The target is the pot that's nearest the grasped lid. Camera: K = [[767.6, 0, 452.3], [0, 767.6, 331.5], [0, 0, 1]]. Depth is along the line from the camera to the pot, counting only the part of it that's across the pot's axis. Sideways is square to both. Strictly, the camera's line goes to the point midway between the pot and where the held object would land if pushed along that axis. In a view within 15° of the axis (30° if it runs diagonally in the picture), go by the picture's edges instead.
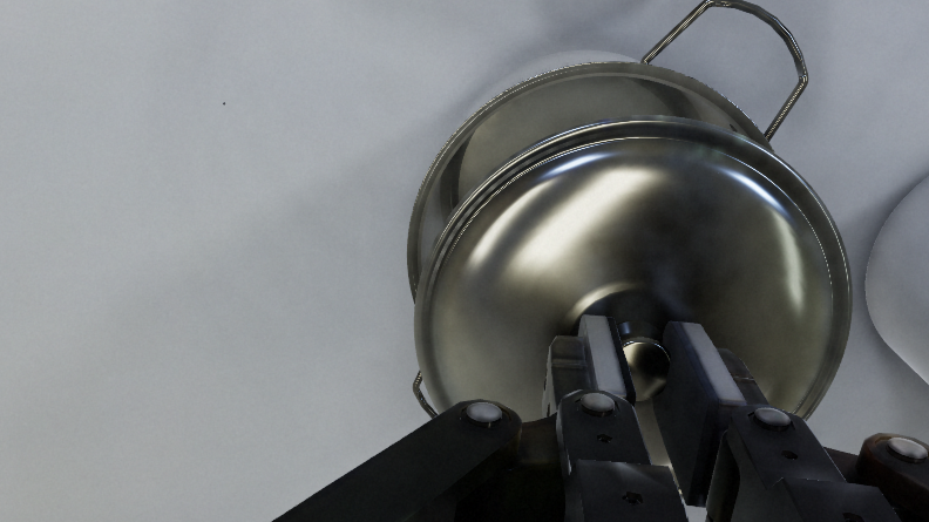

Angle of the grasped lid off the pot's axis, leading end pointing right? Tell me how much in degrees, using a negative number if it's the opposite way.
1
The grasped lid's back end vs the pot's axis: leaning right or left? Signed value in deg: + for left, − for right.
1
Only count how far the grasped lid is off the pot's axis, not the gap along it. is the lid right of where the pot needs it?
yes
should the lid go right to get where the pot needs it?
no
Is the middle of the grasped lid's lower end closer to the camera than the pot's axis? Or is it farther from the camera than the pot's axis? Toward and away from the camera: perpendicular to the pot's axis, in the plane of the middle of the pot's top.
farther
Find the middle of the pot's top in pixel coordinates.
[596, 263]
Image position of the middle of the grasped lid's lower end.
[626, 333]
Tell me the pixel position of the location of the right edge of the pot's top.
[793, 198]
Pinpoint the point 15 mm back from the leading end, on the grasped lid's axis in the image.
[636, 364]
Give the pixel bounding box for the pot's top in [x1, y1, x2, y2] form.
[406, 61, 796, 426]
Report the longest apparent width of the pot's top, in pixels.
395 px
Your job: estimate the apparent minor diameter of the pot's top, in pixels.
360 px
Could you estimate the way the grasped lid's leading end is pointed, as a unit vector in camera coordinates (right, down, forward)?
[0.07, -0.43, 0.90]
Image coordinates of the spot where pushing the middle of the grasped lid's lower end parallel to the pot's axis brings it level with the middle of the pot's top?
[614, 296]
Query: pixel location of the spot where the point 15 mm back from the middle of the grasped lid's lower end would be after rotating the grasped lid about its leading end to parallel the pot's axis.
[636, 364]
